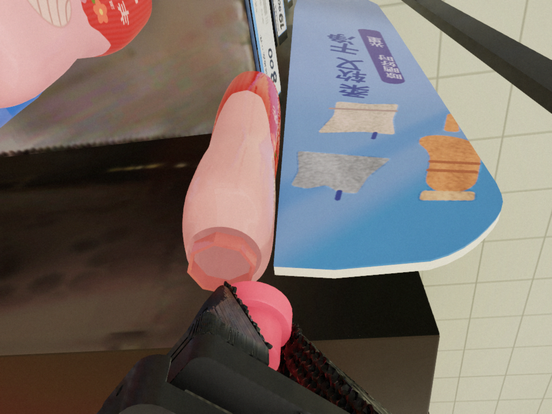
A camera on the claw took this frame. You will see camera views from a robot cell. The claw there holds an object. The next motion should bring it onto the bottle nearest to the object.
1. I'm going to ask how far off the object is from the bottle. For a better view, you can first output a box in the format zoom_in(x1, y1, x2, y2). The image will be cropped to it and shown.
zoom_in(130, 174, 370, 414)
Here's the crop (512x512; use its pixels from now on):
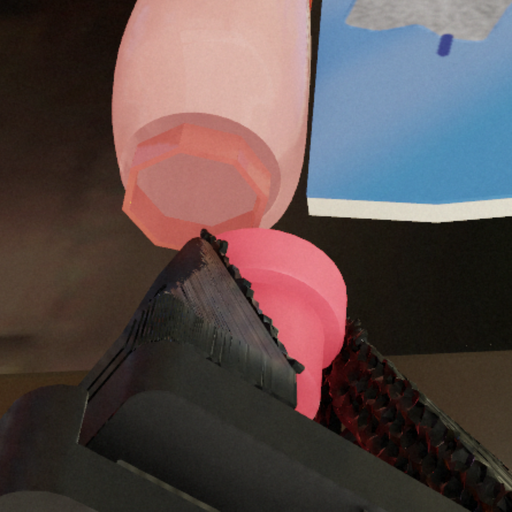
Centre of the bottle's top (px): [194, 205]
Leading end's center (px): [261, 294]
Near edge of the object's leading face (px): [274, 229]
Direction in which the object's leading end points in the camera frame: [0.06, -0.49, 0.87]
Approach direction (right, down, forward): [0.05, -0.57, 0.82]
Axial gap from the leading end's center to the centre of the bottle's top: 5.9 mm
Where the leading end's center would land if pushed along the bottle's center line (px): [263, 273]
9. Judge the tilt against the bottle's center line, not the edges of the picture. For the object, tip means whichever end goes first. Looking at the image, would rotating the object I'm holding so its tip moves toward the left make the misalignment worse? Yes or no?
No
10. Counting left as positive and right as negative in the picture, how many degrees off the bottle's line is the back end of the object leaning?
2°
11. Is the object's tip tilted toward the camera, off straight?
No.
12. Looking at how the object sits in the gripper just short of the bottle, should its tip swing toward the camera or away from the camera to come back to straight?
Its tip should swing 5° toward the camera.
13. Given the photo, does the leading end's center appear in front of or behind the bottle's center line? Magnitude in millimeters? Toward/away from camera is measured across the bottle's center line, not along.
Behind, 17.1 mm
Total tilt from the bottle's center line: 5°
